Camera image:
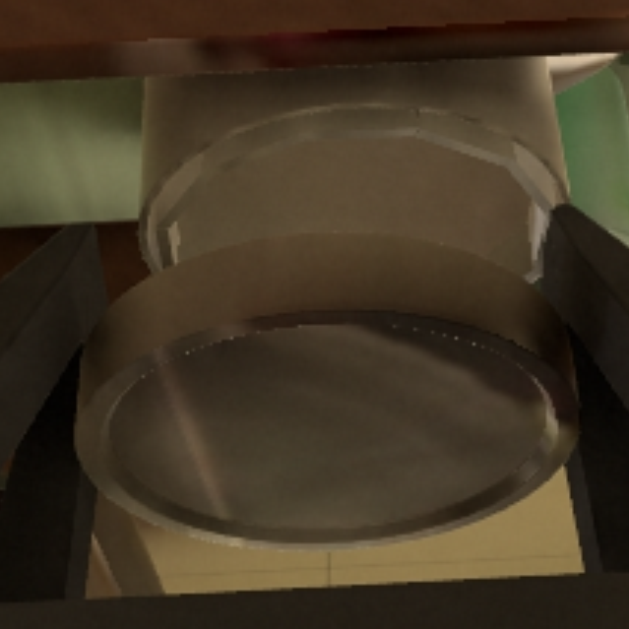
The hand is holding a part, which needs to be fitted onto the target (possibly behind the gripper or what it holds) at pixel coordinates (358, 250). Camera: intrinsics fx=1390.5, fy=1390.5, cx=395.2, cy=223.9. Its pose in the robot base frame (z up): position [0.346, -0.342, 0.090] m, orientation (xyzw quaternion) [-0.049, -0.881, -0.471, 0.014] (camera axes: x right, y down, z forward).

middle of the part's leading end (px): (328,374)
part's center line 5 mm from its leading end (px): (329,415)
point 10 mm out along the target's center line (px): (363,325)
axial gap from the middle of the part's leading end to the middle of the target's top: 16 mm
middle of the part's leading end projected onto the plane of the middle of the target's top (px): (322,251)
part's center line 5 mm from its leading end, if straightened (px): (330,416)

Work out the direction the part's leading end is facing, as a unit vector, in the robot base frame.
[0.00, 0.05, -1.00]

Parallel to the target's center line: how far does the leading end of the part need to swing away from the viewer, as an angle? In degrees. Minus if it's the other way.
-3.0

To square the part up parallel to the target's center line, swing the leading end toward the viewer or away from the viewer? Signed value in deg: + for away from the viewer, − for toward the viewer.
-3.0

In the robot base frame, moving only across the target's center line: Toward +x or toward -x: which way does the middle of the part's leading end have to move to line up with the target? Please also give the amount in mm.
-x, 4 mm
